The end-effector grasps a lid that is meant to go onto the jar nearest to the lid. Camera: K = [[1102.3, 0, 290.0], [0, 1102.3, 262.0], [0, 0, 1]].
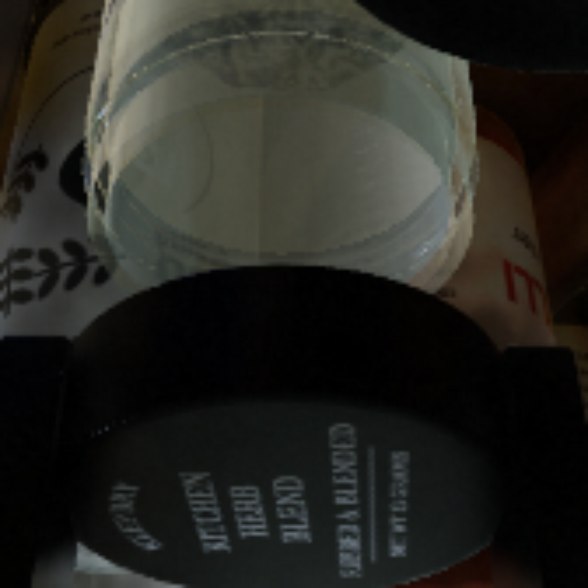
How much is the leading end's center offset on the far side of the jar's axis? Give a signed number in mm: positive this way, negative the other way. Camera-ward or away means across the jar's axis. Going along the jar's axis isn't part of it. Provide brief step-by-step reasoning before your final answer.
Leading end at (284, 396), jar at (280, 234)
Gap along the axis ≈ 16.2 mm
Pushed straight on, it lands at (285, 280)
Its miss has a component of 46.3 px farther from the camera
Scale that way ≈ 5.25 px/mm
Offset = 46.3 / 5.25 = 8.8 mm
Answer: +8.8
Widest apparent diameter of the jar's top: 384 px
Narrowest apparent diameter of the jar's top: 245 px
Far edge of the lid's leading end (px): (283, 493)
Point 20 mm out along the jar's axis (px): (278, 383)
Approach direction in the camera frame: [0.00, -0.79, 0.61]
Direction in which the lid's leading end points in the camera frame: [0.00, -0.79, 0.61]
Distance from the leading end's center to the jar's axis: 8.8 mm
